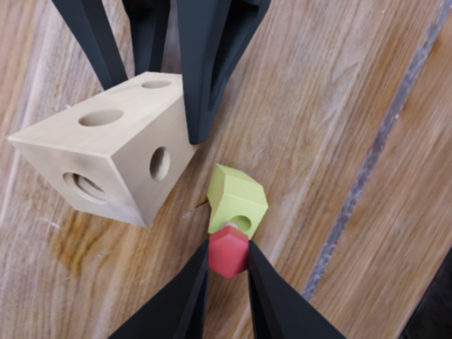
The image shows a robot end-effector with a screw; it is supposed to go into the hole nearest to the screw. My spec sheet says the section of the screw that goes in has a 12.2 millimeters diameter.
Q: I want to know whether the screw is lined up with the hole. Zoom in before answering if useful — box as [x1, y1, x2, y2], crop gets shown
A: [160, 190, 280, 310]
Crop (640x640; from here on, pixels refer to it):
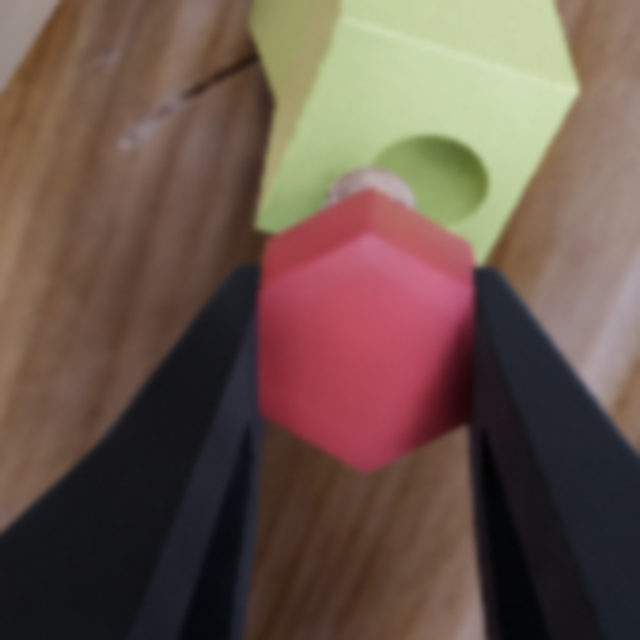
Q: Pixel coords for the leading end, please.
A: [370, 207]
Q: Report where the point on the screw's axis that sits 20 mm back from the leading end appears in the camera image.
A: [369, 286]
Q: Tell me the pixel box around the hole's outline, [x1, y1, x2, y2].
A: [367, 135, 488, 228]
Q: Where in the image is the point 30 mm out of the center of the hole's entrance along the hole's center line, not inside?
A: [437, 375]
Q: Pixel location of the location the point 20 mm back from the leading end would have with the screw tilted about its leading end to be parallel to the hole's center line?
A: [366, 333]
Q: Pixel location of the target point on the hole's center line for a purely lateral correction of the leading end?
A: [428, 206]
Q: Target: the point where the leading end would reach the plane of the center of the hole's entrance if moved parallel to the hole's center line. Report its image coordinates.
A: [370, 184]
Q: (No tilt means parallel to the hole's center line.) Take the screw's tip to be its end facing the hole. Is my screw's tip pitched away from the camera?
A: Yes.
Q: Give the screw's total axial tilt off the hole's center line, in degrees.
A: 18
